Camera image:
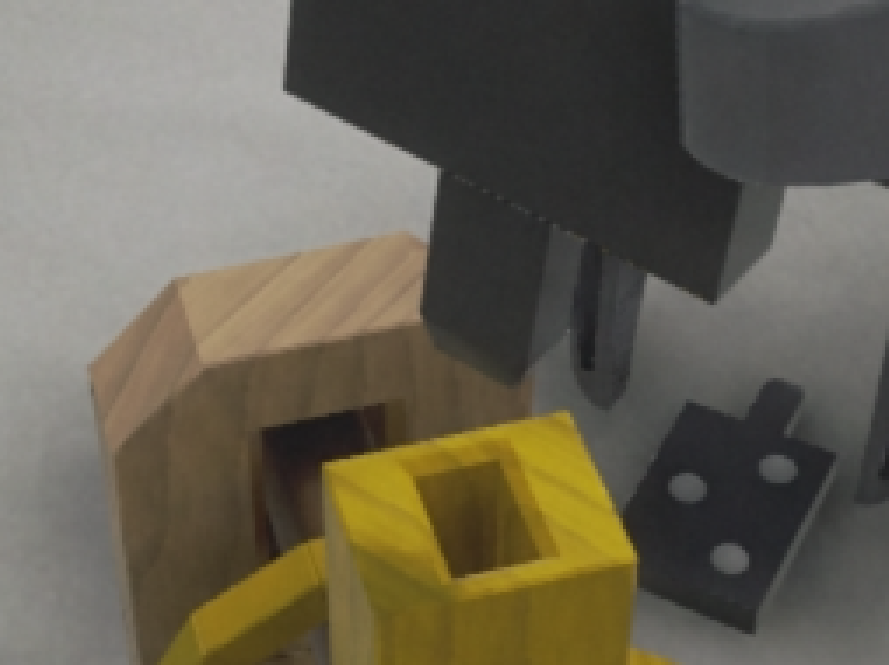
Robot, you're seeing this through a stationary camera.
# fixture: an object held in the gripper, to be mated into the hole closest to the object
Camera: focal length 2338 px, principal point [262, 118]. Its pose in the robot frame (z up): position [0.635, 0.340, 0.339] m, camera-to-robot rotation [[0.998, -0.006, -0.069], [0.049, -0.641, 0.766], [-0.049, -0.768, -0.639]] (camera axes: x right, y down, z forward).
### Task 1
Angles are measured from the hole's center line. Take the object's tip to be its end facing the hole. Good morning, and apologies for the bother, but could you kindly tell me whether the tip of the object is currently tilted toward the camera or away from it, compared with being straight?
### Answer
Toward
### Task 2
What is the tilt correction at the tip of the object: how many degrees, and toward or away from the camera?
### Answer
4.5° away from the camera
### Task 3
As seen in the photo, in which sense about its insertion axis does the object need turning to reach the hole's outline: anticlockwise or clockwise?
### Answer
clockwise
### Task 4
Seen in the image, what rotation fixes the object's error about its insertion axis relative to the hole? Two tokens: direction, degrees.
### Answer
clockwise 38.5
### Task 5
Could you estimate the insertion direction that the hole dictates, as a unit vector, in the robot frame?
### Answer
[0.00, 0.00, -1.00]
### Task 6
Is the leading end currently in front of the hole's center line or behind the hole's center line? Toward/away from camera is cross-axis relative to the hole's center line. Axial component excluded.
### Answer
in front
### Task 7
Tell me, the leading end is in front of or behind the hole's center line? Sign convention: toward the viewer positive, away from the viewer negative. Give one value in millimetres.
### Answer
1
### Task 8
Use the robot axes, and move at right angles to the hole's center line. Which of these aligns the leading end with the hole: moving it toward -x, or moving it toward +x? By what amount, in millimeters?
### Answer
0 mm
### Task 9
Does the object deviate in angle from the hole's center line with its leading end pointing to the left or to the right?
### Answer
left
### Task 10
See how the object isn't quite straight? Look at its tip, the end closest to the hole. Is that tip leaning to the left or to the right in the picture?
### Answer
Left
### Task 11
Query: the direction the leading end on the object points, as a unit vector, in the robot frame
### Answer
[-0.11, -0.07, -0.99]
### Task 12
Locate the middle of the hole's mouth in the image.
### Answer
[476, 508]
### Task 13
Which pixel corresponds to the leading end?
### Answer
[486, 359]
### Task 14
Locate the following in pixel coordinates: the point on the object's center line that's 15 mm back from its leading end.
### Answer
[518, 168]
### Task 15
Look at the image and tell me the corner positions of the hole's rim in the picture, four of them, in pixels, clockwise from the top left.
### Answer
[404, 465], [502, 443], [550, 553], [448, 576]
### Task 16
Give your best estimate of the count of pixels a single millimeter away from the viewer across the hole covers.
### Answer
11.4
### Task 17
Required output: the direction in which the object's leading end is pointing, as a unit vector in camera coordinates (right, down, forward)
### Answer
[-0.07, 0.81, 0.58]
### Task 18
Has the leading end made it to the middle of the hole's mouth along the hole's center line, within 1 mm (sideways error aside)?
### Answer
no
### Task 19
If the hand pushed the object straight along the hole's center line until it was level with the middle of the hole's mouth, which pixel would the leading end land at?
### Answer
[483, 525]
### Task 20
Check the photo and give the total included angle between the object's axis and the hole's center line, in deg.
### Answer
7.7
